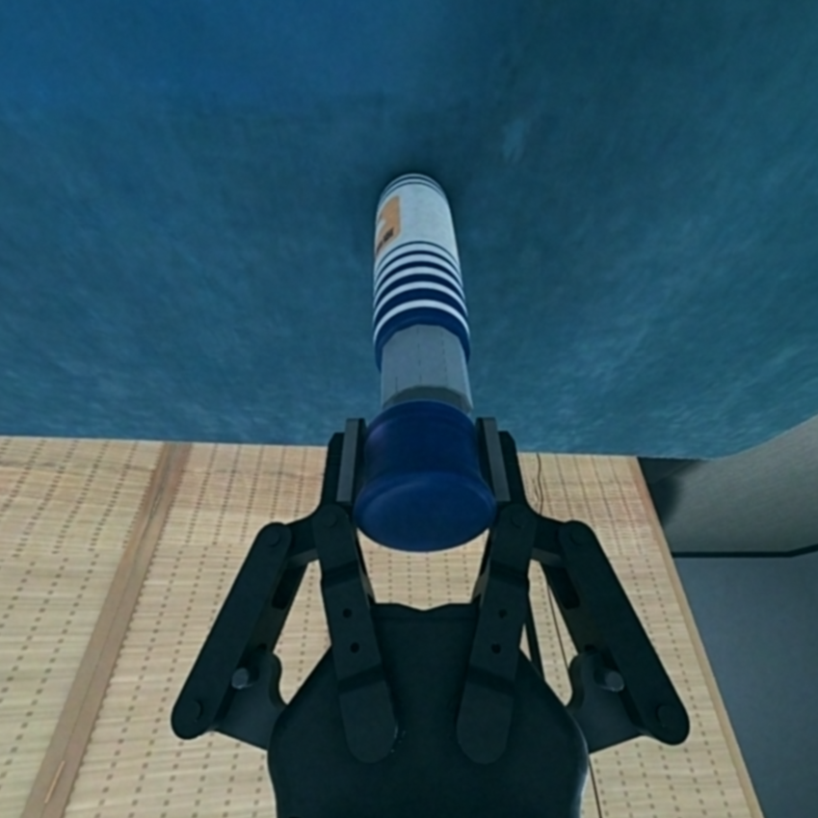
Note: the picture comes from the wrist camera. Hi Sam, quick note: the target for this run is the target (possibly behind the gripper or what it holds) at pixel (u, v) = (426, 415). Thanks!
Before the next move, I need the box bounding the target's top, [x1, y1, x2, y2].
[381, 384, 472, 439]

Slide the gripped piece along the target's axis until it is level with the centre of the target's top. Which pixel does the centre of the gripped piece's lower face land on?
[418, 414]

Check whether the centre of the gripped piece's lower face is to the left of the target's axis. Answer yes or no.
Yes

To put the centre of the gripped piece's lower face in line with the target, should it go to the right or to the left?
Right

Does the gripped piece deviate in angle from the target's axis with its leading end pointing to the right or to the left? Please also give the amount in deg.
0.5 degrees left

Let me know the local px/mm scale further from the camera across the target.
1.4

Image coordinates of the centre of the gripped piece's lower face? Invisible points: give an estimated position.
[420, 443]

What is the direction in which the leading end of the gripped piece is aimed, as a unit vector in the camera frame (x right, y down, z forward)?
[-0.02, -0.75, 0.66]

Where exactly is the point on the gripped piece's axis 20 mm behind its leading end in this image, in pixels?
[422, 481]

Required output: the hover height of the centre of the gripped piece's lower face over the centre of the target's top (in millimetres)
15

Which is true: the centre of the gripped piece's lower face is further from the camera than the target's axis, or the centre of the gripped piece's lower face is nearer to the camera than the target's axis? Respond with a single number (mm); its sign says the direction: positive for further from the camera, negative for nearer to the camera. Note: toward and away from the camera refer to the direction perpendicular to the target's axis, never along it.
-1

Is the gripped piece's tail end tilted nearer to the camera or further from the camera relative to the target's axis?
Nearer

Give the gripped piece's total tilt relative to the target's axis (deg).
11.2
